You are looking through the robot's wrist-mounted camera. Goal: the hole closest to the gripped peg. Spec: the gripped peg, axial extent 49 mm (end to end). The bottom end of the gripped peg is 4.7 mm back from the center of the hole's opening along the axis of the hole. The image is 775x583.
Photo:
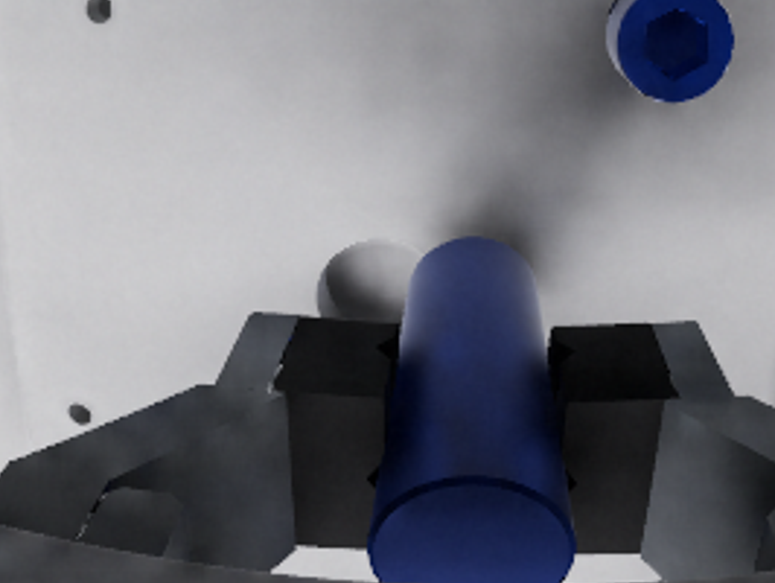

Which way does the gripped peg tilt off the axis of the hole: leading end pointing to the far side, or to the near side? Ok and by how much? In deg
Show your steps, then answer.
Leading end at (472, 294)
30 mm back along its center line: (472, 427)
If it were straight, that would be at (470, 418)
The difference has a component of 8.7 px to the far side
At about 8.71 px/mm, that's 8.7 / 8.71 = 1.0 mm
Its tail end leans asin(1.0 / 30) = 2° that way, so its leading end points to the near side
Answer: Near side, 2°
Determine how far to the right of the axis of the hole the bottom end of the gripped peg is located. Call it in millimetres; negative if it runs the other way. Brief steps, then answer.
Leading end at (472, 294), hole at (381, 300)
Gap along the axis ≈ 4.7 mm
Pushed straight in, it lands at (472, 279)
Its miss has a component of 87.4 px right
Scale that way ≈ 7.72 px/mm
Offset = 87.4 / 7.72 = 11.3 mm
Answer: +11.3
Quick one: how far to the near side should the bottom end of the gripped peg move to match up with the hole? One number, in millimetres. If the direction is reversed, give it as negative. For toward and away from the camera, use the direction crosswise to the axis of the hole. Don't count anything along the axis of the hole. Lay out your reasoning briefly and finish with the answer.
Leading end at (472, 294), hole at (381, 300)
Gap along the axis ≈ 4.7 mm
Pushed straight in, it lands at (472, 279)
Its miss has a component of 32.9 px to the near side
Scale that way ≈ 6.92 px/mm
Offset = 32.9 / 6.92 = 4.8 mm
Answer: -4.8
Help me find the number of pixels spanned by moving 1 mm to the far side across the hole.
6.8
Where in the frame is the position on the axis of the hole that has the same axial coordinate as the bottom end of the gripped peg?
(378, 315)
